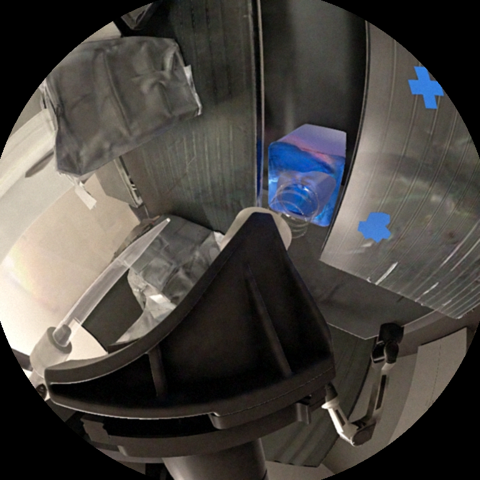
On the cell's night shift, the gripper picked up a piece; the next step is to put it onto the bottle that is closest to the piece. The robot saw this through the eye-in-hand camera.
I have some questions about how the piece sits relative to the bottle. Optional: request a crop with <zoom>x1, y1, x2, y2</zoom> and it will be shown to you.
<zoom>220, 150, 350, 280</zoom>
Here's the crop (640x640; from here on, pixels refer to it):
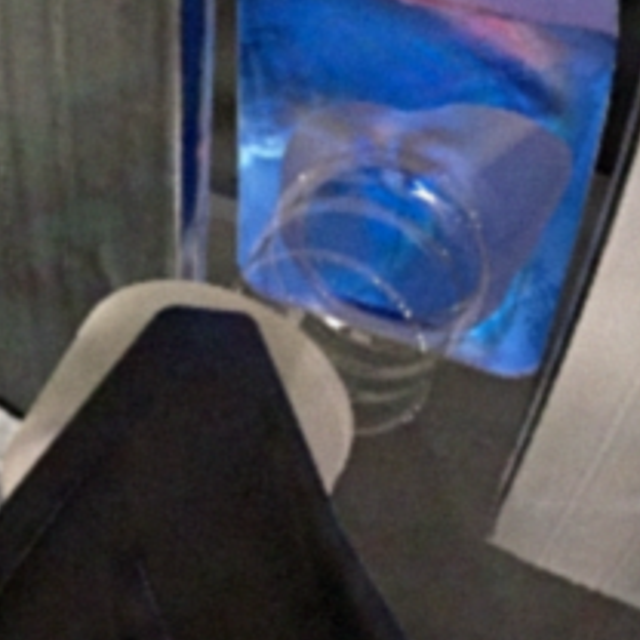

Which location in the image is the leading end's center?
x=211, y=397

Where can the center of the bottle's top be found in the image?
x=322, y=352

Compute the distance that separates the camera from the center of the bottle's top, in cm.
12.7 cm

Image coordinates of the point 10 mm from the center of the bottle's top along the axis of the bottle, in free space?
x=298, y=395

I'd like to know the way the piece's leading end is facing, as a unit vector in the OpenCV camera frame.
[0.44, -0.71, 0.55]

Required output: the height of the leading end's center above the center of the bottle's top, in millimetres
15.2 mm

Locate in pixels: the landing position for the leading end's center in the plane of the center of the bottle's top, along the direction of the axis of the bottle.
x=255, y=332

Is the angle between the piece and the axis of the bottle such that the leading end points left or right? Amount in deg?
Left, 5 degrees

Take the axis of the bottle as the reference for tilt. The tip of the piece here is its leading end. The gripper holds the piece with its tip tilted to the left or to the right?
The tip is tilted to the left.

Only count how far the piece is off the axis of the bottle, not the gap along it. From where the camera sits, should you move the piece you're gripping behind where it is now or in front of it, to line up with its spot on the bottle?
In front

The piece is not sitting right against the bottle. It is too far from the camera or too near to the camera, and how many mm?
Too far from the camera, by 4.1 mm.
